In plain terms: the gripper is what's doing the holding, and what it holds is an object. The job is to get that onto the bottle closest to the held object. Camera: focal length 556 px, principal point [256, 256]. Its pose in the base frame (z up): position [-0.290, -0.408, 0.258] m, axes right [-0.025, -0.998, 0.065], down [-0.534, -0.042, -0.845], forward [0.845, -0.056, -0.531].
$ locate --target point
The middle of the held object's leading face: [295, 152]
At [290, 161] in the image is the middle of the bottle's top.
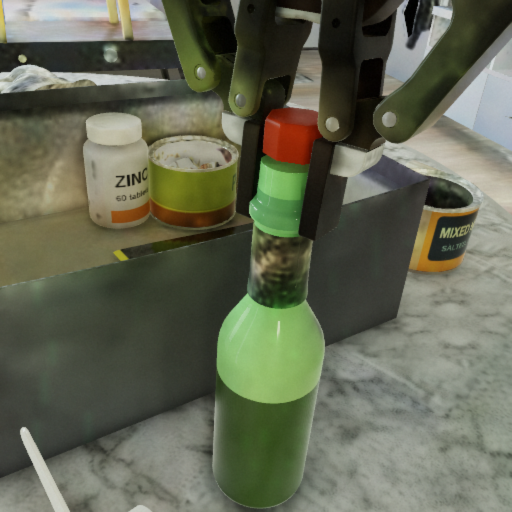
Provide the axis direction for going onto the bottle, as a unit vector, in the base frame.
[0.00, 0.00, -1.00]

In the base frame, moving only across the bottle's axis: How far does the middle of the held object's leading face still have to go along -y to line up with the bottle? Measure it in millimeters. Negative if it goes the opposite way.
-1.5
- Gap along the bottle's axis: 3.2 mm
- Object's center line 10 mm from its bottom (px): [297, 125]

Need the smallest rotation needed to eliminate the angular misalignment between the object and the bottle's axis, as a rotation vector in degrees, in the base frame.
[0, -1, 0]
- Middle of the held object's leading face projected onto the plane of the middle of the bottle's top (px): [294, 160]
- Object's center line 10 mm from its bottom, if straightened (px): [297, 125]
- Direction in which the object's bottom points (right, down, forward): [-0.07, 0.85, 0.51]
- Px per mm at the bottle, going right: 2.7

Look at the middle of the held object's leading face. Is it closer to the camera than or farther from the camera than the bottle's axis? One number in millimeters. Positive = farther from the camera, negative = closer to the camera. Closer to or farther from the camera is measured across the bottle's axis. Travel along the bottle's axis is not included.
1.1
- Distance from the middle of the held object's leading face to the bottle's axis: 1.8 mm
